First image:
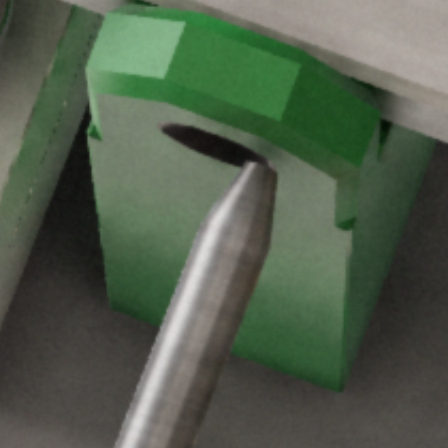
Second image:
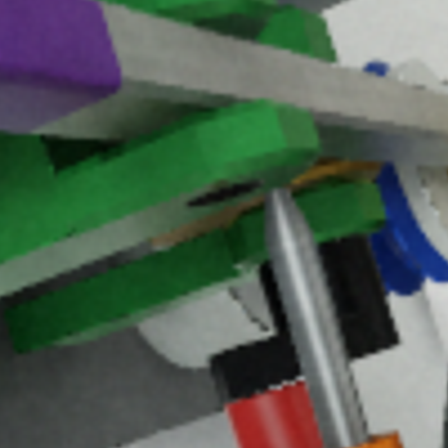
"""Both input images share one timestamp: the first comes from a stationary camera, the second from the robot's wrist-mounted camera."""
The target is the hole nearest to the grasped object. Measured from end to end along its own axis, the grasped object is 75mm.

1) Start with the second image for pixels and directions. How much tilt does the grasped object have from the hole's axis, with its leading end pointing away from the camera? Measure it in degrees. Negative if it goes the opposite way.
-1

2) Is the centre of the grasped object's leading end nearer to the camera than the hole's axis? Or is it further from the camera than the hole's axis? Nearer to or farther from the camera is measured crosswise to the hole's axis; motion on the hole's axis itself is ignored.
further
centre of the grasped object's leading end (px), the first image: (262, 167)
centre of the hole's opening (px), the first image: (216, 146)
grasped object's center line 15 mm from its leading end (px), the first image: (196, 337)
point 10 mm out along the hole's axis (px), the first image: (173, 258)
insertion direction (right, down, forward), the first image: [0.36, -0.91, 0.22]
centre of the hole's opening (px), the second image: (225, 193)
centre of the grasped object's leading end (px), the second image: (275, 191)
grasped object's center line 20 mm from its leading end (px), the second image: (319, 345)
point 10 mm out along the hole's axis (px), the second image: (249, 271)
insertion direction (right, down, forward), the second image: [-0.29, -0.96, 0.00]
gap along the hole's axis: 1.2 mm
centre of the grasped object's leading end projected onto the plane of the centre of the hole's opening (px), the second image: (273, 181)
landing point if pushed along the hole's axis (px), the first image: (267, 154)

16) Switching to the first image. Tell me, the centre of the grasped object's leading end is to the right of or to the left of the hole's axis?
right
